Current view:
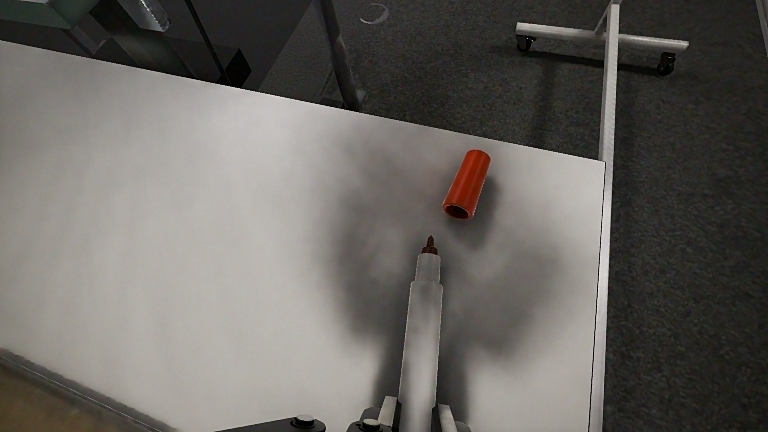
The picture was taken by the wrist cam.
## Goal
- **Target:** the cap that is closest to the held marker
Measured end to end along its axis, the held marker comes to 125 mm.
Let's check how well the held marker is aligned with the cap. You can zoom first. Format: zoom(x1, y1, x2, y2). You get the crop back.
zoom(370, 180, 500, 310)
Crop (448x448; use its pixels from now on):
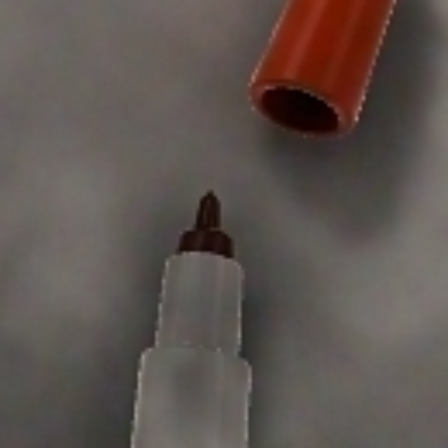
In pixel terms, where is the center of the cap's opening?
x=299, y=111
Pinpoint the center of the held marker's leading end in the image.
x=210, y=189
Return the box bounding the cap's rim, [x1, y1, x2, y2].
[260, 88, 338, 132]
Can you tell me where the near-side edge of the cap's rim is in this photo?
x=307, y=94
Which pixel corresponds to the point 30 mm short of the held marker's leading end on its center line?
x=193, y=389
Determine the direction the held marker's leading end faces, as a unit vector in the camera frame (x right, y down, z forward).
[0.15, -0.88, 0.45]
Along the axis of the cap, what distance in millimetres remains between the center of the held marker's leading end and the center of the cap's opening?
15.4 mm
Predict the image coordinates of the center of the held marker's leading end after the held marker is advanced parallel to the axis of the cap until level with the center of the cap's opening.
x=246, y=102
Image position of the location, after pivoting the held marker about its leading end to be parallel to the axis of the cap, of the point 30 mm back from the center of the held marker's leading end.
x=133, y=375
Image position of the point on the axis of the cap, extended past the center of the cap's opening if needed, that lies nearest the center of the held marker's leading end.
x=264, y=201
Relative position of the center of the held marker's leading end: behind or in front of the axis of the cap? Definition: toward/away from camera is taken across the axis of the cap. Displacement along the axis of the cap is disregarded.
behind
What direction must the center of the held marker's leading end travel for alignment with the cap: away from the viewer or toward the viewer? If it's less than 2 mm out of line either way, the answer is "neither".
toward
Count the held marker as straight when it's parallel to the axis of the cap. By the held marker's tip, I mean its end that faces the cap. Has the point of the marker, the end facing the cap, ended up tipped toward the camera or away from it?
Away from it
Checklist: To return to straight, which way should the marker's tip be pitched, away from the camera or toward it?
The tip should be pitched 4° toward the camera.
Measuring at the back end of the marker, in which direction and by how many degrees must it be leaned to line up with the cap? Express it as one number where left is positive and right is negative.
+16°
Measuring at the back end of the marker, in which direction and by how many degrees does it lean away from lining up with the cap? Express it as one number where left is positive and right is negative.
-16°
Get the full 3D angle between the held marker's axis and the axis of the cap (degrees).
16°
